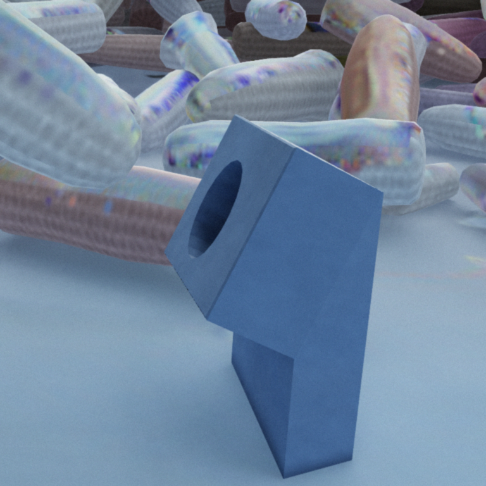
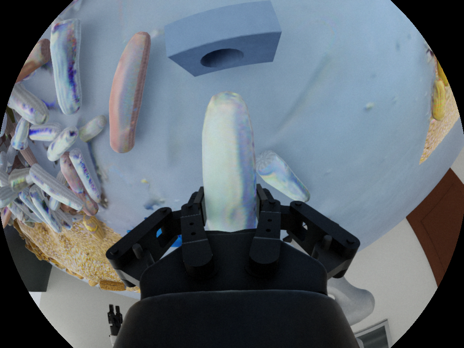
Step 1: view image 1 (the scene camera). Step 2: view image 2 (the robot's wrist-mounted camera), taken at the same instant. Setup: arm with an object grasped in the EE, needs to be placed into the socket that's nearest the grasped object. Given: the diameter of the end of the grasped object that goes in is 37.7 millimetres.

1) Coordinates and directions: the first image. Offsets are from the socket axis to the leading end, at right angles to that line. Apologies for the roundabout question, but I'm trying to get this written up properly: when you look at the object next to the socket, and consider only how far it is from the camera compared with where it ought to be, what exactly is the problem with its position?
It's too far from the camera

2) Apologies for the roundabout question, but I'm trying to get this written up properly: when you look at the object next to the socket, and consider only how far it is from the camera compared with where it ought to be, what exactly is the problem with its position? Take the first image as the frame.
It's too far from the camera

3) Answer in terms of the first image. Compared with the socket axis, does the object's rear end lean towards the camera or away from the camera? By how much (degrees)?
Away, 6°

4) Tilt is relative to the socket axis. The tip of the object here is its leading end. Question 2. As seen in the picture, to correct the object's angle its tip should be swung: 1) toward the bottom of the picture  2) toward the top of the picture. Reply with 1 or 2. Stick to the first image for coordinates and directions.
2

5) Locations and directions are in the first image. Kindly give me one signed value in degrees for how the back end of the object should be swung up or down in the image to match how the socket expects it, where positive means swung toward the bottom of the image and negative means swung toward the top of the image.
+8°
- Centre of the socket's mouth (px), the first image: (214, 209)
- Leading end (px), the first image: (131, 165)
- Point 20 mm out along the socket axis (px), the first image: (165, 185)
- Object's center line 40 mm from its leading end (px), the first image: (33, 101)
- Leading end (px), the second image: (226, 93)
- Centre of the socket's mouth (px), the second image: (222, 58)
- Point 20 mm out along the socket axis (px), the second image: (226, 78)
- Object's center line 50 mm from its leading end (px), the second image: (229, 150)
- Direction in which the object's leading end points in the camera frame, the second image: [-0.05, -0.99, -0.16]
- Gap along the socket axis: 33.6 mm
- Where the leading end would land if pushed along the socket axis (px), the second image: (219, 59)
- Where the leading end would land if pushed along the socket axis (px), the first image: (214, 206)

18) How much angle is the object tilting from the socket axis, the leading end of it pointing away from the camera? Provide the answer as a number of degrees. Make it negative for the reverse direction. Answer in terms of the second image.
6
